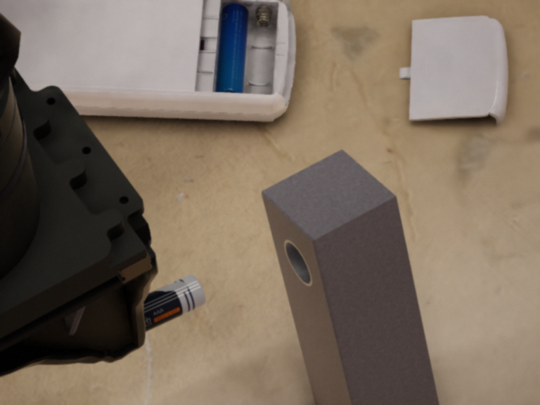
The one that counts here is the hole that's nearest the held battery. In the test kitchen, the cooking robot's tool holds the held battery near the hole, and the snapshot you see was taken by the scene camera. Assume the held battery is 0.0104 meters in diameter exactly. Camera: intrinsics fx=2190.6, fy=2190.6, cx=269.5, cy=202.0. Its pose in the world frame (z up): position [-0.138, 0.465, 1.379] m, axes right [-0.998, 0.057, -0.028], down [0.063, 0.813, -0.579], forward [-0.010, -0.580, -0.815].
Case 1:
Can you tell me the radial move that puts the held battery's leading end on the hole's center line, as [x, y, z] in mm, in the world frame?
[-3.0, 5.5, -4.0]

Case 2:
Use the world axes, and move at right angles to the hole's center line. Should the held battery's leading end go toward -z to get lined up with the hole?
yes

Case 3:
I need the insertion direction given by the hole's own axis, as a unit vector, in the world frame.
[-0.88, -0.48, 0.00]
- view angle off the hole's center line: 73°
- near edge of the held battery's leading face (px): (203, 286)

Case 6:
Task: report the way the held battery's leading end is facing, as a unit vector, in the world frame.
[-0.88, -0.47, -0.09]

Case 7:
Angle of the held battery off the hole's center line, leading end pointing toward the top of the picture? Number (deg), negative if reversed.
-3
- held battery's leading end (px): (198, 289)
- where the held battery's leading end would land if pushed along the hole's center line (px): (287, 242)
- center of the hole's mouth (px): (298, 263)
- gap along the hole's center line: 32 mm

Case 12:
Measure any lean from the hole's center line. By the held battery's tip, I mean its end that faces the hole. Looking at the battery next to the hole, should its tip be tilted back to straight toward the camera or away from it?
Its tip should be tilted back toward the camera.

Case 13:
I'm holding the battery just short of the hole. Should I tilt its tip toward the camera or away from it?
Toward the camera.
